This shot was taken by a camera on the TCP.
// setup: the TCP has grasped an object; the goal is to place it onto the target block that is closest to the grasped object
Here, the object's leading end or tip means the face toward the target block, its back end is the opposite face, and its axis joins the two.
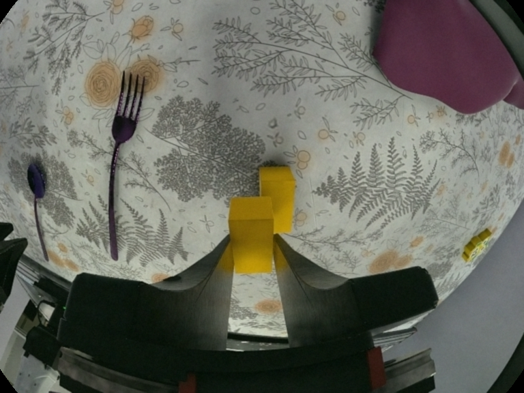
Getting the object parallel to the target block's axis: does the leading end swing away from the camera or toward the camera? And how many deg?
Away, 1°
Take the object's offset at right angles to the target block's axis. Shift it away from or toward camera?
Toward
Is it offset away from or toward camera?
Away
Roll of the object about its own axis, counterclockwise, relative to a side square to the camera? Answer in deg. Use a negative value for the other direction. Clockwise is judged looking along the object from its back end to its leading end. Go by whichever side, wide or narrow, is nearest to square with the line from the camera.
1
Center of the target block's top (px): [277, 209]
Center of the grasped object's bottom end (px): [251, 225]
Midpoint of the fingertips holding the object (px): [252, 230]
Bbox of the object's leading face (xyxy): [230, 195, 270, 250]
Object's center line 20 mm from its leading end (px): [252, 245]
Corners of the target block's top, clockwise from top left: [260, 180], [296, 179], [291, 233], [261, 234]
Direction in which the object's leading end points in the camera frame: [-0.05, -0.53, 0.84]
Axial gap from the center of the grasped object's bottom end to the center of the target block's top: 13 mm
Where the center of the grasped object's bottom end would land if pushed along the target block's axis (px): [251, 214]
